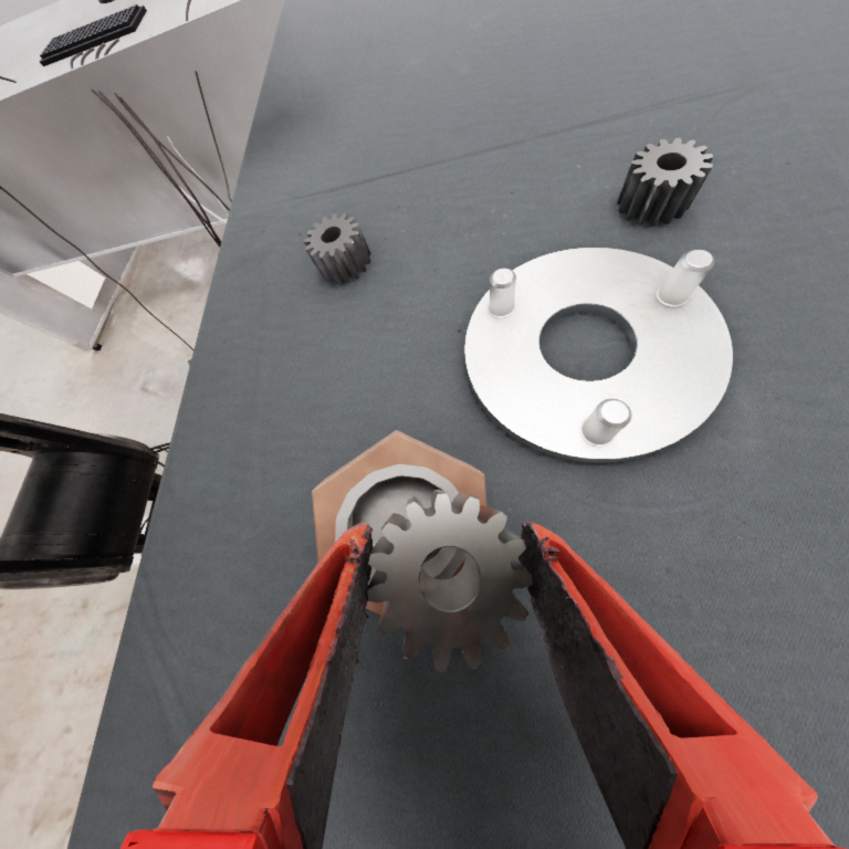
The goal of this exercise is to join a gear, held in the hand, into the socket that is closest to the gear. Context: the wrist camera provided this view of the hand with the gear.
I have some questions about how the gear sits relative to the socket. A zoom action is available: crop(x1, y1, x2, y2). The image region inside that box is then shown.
crop(320, 440, 590, 710)
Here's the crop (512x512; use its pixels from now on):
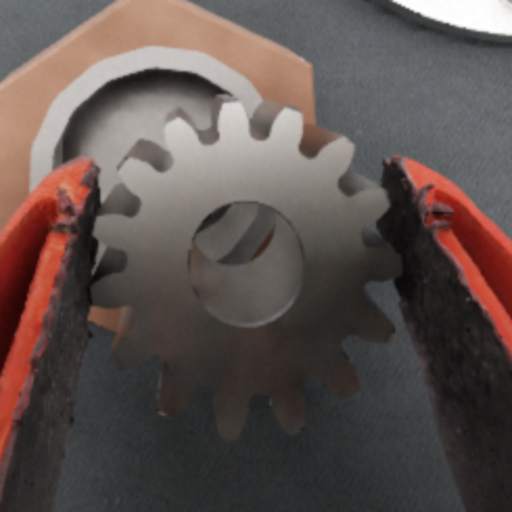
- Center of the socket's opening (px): (159, 174)
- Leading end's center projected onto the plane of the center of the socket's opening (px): (219, 181)
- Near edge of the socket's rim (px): (138, 70)
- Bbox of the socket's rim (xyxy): [52, 68, 265, 279]
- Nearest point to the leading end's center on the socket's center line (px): (162, 211)
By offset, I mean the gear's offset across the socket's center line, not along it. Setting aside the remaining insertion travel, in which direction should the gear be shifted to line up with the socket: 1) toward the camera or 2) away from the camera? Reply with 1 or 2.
1
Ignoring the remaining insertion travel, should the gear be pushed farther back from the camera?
No.
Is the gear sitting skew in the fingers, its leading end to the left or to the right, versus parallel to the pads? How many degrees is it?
Left, 0.5°
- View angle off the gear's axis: 12.8°
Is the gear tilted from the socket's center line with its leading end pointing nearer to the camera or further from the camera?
Further
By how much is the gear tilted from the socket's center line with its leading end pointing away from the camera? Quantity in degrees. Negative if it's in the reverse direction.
12.4
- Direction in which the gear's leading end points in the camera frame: [-0.02, 0.18, 0.98]
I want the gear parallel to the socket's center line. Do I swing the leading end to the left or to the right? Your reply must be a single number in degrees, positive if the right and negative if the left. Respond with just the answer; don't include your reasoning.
-1.6
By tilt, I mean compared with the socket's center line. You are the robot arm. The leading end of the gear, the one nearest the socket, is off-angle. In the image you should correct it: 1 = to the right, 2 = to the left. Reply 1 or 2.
2
